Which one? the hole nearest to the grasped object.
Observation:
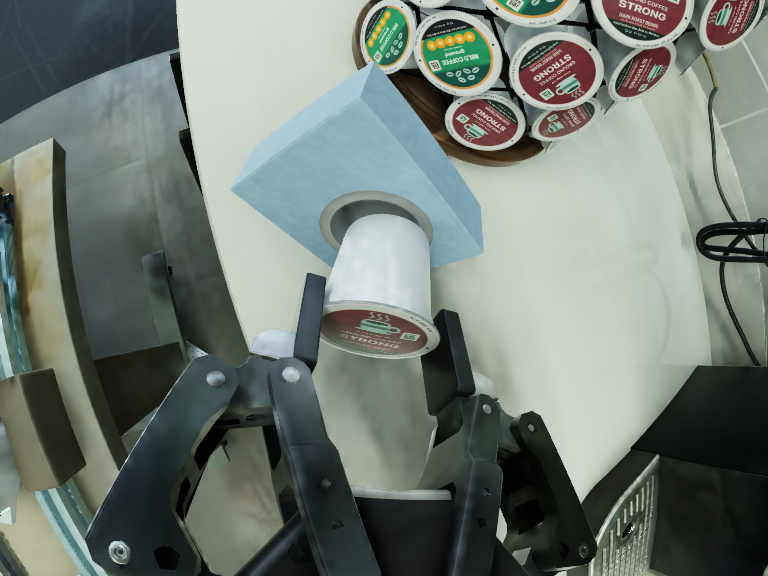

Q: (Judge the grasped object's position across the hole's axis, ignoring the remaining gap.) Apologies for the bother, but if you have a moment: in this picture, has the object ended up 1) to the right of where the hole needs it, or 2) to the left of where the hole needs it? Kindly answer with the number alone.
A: 1
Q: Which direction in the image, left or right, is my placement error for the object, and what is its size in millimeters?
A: Right, 5.6 mm
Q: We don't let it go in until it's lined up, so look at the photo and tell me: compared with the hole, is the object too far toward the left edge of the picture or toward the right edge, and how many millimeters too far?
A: Toward the right edge, 5.6 mm
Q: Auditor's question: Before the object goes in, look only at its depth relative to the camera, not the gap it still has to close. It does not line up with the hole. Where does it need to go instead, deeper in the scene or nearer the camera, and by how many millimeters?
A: Nearer the camera, 2.7 mm
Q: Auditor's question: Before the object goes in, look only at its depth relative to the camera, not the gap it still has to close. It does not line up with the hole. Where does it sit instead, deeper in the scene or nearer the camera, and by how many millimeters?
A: Deeper in the scene, 2.7 mm
